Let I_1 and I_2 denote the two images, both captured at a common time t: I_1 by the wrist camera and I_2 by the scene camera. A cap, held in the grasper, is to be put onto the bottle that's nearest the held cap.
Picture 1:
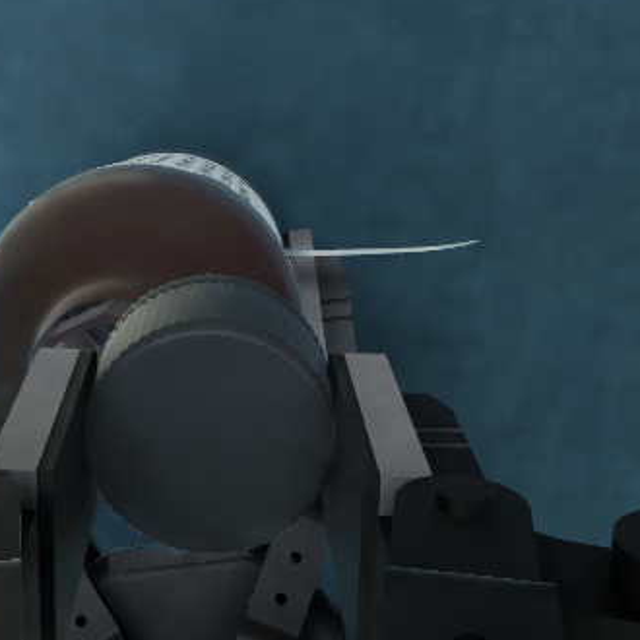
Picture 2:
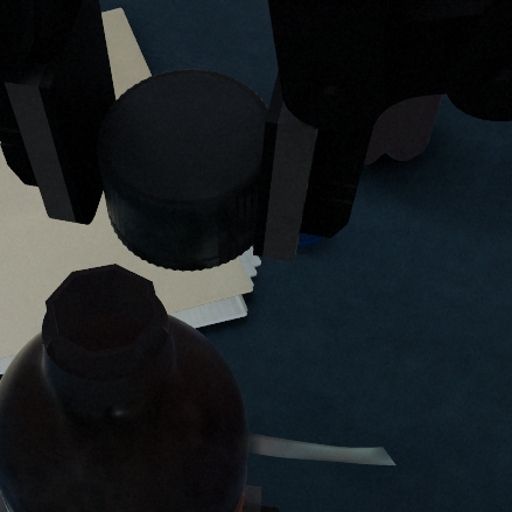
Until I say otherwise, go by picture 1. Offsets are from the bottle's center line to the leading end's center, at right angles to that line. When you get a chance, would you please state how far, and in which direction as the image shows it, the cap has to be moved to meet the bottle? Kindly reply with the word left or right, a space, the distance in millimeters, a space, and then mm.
left 16.4 mm
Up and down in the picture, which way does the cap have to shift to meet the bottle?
Down
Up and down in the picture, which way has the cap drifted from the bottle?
Up
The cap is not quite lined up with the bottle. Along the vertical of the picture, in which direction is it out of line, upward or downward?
Upward
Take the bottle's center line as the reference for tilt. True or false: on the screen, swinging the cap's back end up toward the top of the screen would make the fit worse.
False
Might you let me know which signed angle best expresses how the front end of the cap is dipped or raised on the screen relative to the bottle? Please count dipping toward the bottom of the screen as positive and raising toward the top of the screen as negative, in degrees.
-9°
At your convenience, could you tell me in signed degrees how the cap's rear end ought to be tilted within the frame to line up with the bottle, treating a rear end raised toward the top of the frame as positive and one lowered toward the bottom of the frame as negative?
+9°
